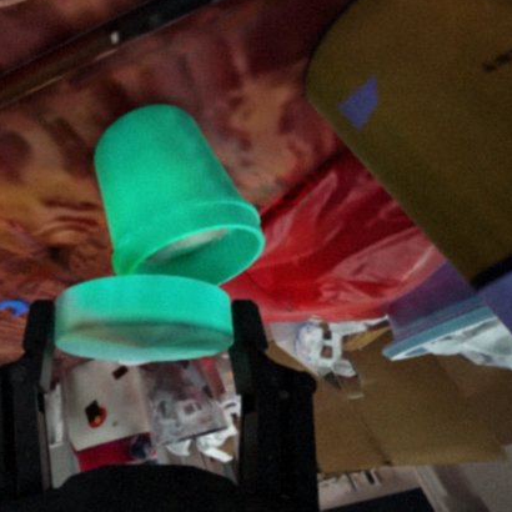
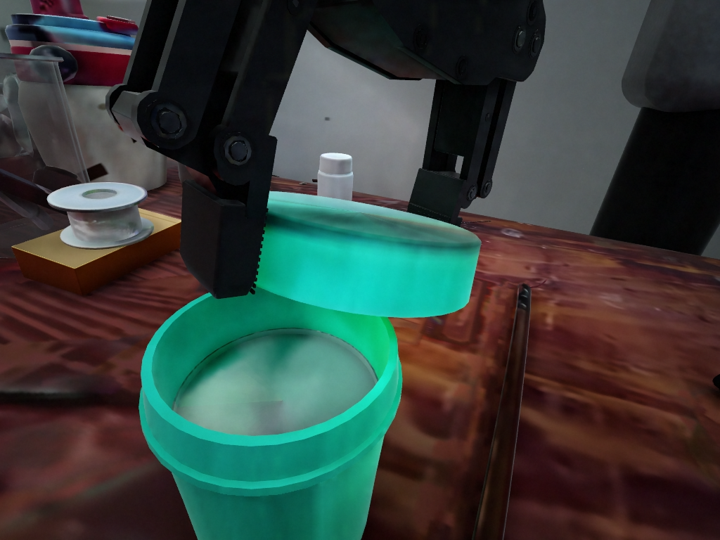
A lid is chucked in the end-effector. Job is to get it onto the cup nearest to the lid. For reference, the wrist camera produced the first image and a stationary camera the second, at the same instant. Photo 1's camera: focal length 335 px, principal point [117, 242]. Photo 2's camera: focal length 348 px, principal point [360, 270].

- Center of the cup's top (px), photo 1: [193, 268]
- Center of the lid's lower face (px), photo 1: [141, 307]
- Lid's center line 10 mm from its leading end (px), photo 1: [142, 333]
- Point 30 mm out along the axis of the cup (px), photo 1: [222, 339]
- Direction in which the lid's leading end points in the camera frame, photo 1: [0.01, -0.88, 0.47]
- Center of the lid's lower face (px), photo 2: [350, 266]
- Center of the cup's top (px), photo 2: [278, 335]
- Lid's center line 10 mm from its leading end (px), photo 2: [356, 232]
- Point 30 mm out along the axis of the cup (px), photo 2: [271, 221]
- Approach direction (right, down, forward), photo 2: [-0.06, 0.88, 0.48]
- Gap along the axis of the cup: 10.5 mm
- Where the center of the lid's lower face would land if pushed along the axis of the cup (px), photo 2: [348, 298]
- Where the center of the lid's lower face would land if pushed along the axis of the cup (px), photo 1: [134, 283]
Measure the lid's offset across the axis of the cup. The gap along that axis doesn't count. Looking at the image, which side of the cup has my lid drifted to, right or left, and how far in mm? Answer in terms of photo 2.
Right, 18.7 mm
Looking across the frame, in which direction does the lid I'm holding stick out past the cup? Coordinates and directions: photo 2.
To the right.
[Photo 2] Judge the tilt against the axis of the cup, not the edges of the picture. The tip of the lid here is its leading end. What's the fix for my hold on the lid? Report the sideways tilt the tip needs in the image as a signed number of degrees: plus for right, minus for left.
8°
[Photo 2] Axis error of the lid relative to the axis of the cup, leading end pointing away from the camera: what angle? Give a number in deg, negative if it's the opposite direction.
-12
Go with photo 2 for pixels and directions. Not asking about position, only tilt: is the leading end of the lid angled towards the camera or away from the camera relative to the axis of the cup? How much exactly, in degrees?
12° towards
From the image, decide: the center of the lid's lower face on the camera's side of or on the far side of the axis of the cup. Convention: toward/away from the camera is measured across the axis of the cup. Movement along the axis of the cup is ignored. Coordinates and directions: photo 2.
Far side
